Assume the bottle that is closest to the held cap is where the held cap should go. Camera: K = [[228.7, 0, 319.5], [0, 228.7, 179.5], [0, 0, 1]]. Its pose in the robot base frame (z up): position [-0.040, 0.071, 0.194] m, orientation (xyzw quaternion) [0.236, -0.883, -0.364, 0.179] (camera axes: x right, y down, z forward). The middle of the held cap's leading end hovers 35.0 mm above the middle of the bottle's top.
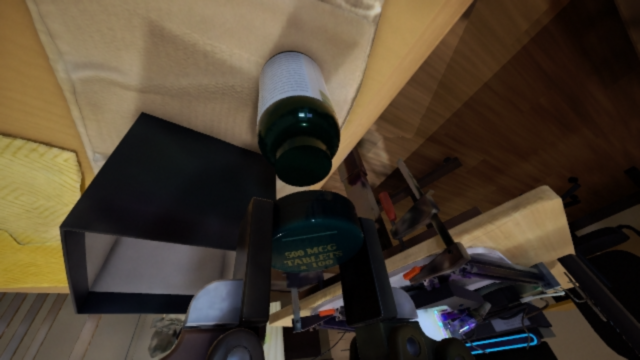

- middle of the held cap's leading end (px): [308, 220]
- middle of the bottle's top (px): [303, 167]
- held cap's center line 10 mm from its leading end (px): [311, 242]
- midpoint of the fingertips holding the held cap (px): [308, 218]
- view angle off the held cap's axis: 56.7°
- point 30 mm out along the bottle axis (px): [310, 214]
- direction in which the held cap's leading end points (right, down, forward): [-0.14, -0.72, 0.68]
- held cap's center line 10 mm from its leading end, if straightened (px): [311, 242]
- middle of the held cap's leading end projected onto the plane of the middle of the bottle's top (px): [301, 163]

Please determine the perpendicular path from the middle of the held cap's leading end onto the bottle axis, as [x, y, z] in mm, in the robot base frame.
[-2.9, 2.2, 0.0]

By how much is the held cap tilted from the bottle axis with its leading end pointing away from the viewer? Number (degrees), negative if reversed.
0.6

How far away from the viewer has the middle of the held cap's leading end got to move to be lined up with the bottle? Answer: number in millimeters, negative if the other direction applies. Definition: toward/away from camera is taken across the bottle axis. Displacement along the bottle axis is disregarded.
4

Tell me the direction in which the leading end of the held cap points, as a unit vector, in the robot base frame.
[-0.01, 0.01, -1.00]
